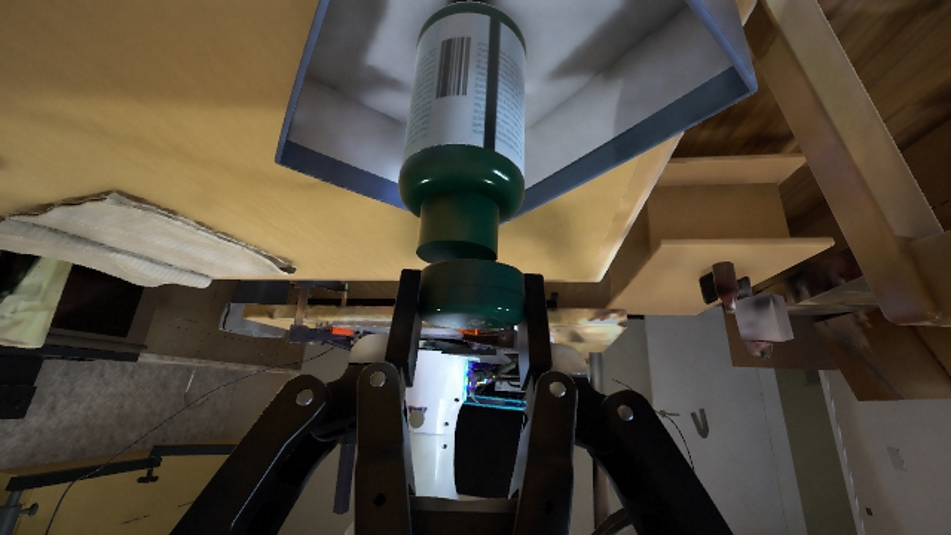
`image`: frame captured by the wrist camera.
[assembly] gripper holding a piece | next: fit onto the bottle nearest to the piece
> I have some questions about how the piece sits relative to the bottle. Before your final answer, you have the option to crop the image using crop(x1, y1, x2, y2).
crop(380, 170, 600, 390)
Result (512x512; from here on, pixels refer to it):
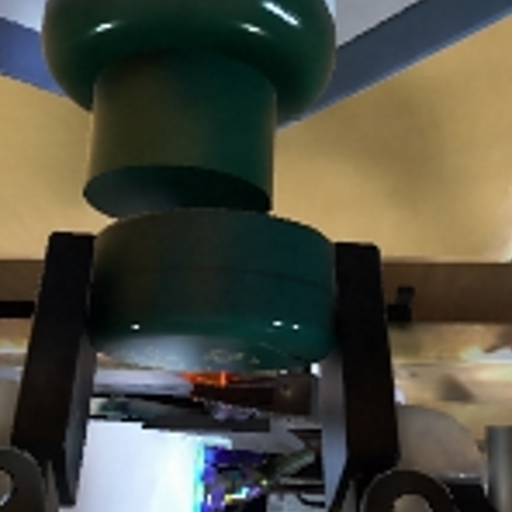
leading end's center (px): (214, 246)
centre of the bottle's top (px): (178, 202)
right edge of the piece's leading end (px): (334, 252)
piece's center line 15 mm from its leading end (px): (211, 337)
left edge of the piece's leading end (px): (94, 241)
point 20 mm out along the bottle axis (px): (169, 321)
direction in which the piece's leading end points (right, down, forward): [0.03, -0.95, 0.31]
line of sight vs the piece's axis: 73°
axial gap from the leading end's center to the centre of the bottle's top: 6.4 mm
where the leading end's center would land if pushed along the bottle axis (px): (216, 210)
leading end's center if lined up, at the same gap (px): (175, 239)
